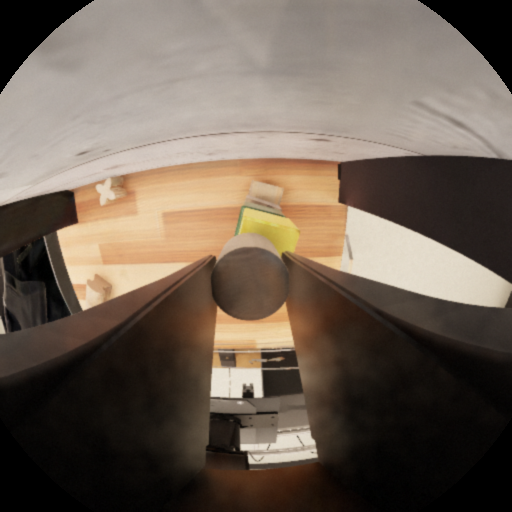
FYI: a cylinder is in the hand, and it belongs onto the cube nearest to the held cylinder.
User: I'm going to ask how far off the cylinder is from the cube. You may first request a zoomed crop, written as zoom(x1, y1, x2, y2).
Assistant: zoom(190, 180, 360, 350)
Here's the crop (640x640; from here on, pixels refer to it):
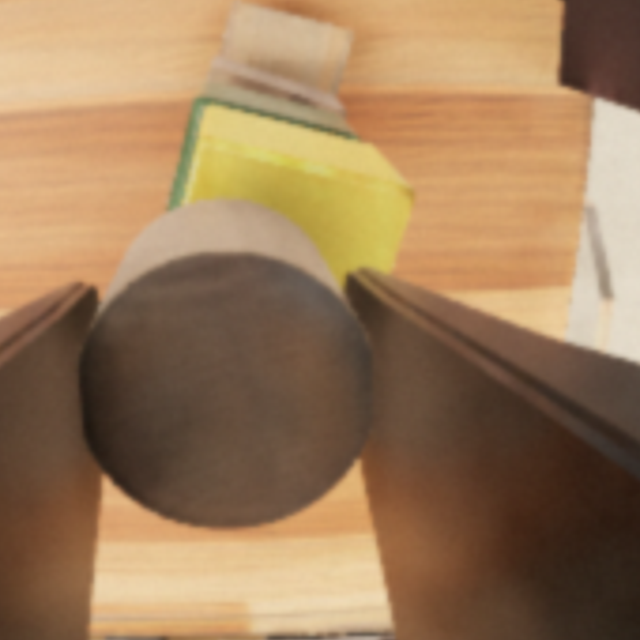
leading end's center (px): [222, 307]
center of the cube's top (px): [281, 270]
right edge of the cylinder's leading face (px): [332, 298]
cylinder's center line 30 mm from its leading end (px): [226, 401]
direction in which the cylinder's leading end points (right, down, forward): [-0.04, -0.26, 0.96]
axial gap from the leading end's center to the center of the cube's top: 2.3 mm
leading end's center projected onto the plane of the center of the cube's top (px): [223, 300]
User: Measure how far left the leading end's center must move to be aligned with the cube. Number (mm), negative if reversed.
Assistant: -7.7
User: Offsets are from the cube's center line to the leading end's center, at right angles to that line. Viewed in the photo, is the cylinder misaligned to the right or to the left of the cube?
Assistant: Left
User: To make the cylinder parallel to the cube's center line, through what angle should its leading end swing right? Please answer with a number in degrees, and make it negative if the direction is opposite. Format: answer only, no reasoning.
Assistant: +2
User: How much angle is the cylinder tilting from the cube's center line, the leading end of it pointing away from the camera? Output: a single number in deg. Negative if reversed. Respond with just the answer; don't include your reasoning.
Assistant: +6
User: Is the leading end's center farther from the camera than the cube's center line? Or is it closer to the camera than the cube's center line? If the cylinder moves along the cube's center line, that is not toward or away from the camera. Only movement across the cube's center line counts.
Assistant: farther
